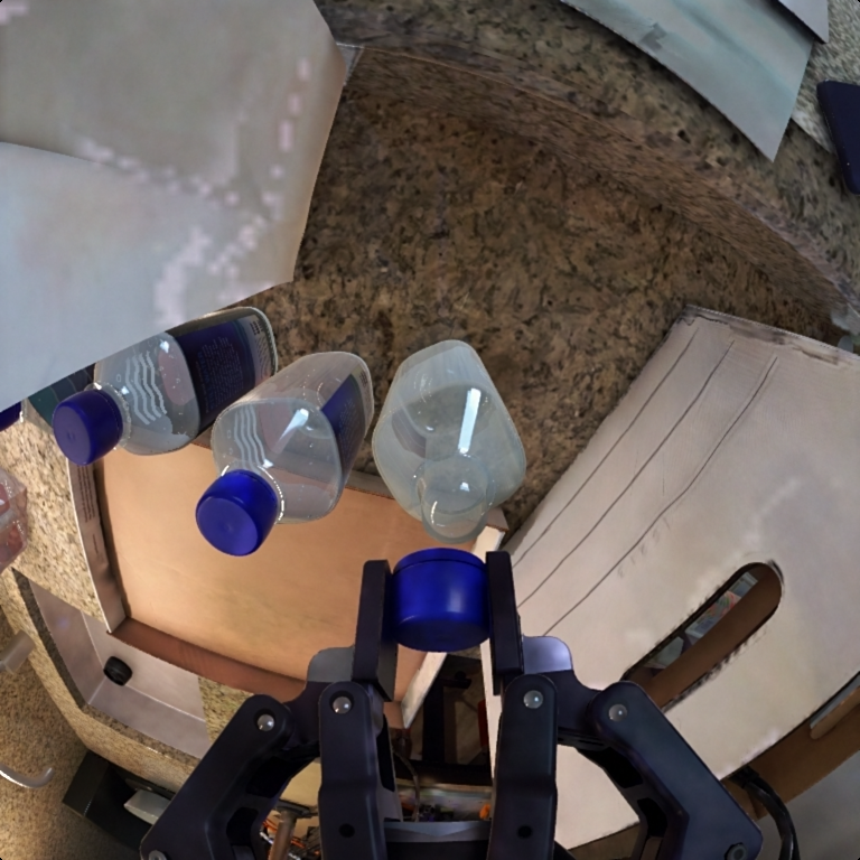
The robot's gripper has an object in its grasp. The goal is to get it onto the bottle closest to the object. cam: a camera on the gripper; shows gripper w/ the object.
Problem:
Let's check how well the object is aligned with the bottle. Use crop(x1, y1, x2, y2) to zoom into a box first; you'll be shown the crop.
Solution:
crop(330, 420, 560, 650)
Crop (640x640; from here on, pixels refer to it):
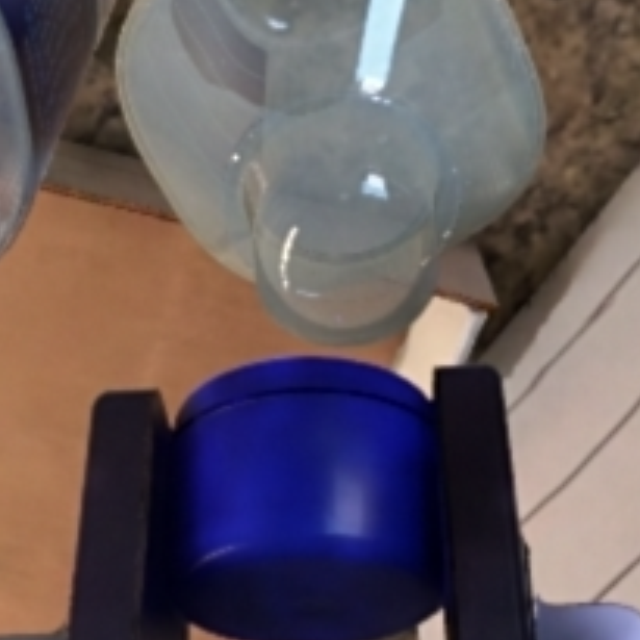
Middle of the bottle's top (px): (347, 274)
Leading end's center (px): (306, 424)
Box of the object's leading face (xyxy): [175, 351, 438, 483]
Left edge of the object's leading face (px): (175, 426)
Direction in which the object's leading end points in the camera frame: [0.00, -0.65, 0.76]
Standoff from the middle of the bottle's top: 23.5 mm
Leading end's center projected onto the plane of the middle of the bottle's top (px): (304, 303)
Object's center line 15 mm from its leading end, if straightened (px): (307, 520)
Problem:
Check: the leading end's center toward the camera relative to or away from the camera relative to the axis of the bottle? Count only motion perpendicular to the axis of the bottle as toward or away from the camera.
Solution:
Away
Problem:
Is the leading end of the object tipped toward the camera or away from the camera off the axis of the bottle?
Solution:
Toward
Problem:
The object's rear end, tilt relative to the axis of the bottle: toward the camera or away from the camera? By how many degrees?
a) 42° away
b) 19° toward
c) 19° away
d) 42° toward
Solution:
c
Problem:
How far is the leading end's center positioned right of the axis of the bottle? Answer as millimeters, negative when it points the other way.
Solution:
-5.4
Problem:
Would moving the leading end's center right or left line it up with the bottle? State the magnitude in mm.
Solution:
Right, 5.4 mm
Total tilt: 19°
